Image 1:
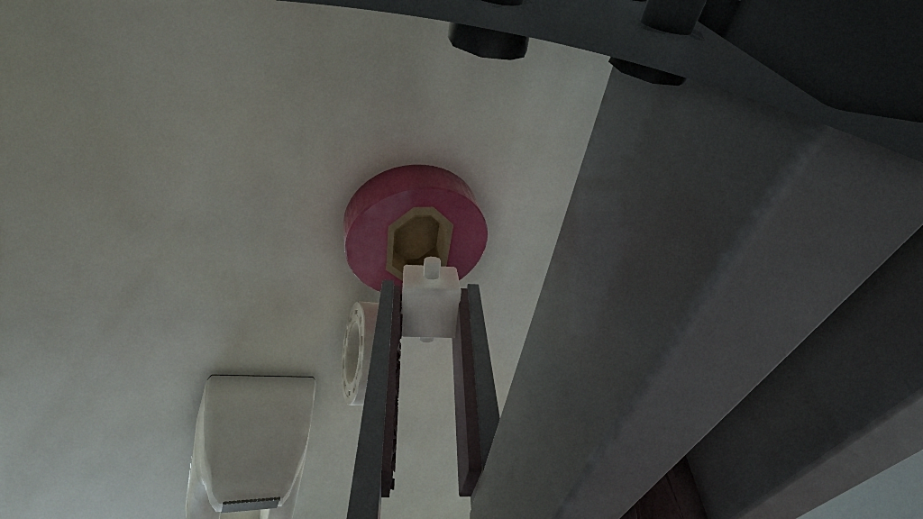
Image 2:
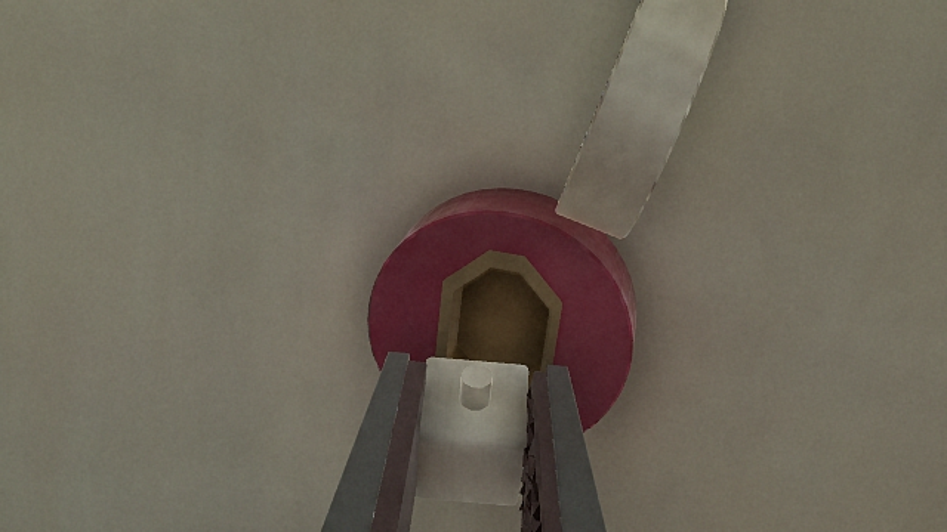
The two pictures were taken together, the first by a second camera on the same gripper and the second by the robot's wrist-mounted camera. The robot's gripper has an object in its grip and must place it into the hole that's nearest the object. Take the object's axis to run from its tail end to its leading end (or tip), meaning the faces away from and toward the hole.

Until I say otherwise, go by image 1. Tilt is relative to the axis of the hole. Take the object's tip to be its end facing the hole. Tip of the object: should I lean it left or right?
Left.
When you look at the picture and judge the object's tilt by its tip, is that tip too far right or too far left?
The tip is too far right.
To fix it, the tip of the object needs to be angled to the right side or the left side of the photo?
It needs to be angled to the left side.
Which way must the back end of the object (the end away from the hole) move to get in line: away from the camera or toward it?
Away from the camera
